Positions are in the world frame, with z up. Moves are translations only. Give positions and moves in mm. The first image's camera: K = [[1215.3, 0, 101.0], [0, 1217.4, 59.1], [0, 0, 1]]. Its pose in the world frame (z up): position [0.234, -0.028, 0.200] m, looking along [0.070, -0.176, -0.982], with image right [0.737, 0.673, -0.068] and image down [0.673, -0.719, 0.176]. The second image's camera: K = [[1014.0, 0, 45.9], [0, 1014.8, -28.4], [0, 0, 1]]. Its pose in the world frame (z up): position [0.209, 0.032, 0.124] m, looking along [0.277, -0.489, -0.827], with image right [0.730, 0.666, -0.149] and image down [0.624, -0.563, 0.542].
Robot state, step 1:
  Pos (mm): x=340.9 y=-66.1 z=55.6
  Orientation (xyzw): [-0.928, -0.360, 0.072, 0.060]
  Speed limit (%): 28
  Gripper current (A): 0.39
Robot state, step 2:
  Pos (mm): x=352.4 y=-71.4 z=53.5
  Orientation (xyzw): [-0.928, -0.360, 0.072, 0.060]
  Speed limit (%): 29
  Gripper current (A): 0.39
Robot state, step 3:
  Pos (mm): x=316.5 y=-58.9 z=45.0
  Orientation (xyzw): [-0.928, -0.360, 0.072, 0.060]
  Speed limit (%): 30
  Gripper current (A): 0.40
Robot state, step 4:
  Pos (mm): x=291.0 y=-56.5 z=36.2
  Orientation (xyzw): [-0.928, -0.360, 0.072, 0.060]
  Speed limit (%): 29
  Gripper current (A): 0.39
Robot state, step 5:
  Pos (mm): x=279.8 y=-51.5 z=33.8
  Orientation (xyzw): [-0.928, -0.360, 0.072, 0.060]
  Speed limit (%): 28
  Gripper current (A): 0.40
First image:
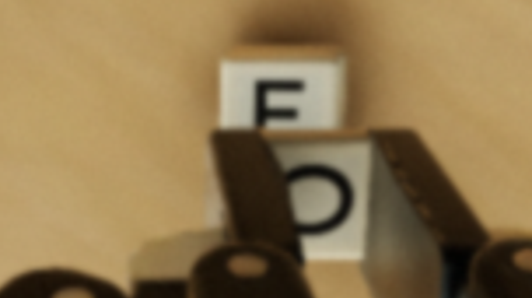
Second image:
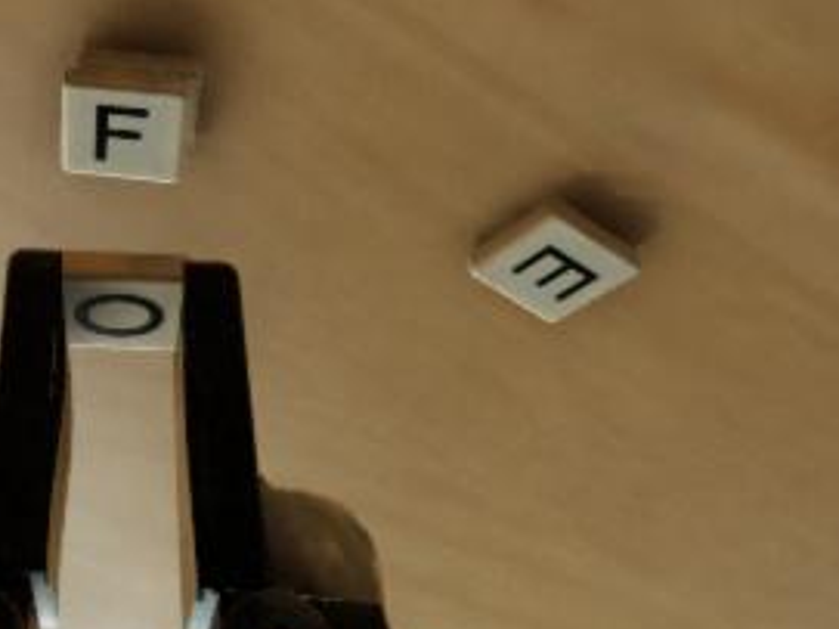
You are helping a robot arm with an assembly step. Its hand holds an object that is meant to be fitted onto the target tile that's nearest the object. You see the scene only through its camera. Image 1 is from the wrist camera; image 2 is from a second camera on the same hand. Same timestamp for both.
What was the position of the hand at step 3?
x=316.5 y=-58.9 z=45.0

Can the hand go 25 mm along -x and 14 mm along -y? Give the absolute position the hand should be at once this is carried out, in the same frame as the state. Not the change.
x=254.8 y=-65.5 z=33.8
